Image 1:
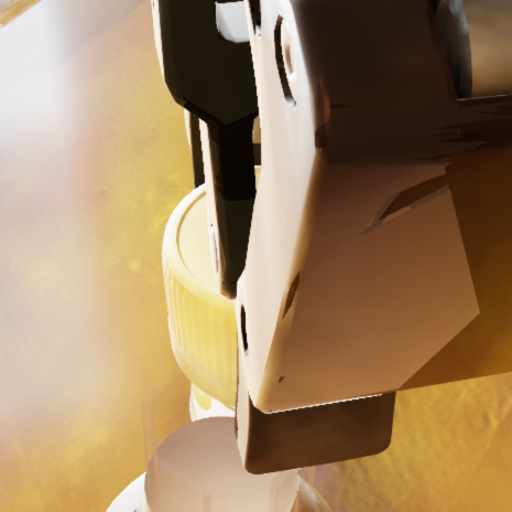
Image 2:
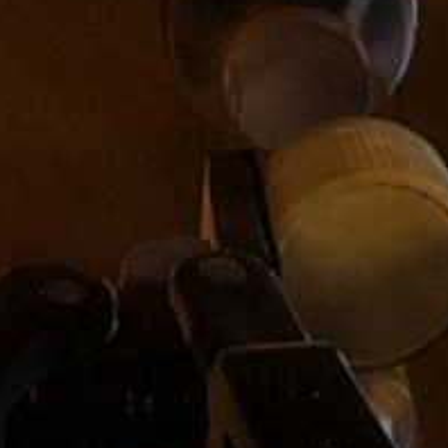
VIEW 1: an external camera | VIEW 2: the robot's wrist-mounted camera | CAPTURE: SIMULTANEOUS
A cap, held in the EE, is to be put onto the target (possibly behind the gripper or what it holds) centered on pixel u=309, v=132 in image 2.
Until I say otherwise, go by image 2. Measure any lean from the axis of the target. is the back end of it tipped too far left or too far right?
right

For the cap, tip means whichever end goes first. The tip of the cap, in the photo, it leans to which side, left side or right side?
left

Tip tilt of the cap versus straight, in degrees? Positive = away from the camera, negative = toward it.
+2°

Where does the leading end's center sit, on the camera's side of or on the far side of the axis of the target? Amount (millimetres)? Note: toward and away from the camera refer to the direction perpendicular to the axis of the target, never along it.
10.4 mm to the far side
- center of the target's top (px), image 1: [229, 418]
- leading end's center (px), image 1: [281, 327]
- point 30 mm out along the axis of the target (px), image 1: [232, 288]
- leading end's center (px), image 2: [350, 219]
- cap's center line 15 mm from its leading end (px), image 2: [366, 263]
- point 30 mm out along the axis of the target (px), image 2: [325, 219]
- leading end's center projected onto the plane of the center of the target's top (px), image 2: [343, 184]
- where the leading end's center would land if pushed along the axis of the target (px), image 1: [277, 377]

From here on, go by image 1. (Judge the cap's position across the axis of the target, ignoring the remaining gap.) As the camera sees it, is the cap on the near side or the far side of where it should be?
the far side

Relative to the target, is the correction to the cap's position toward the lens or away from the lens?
Toward the lens
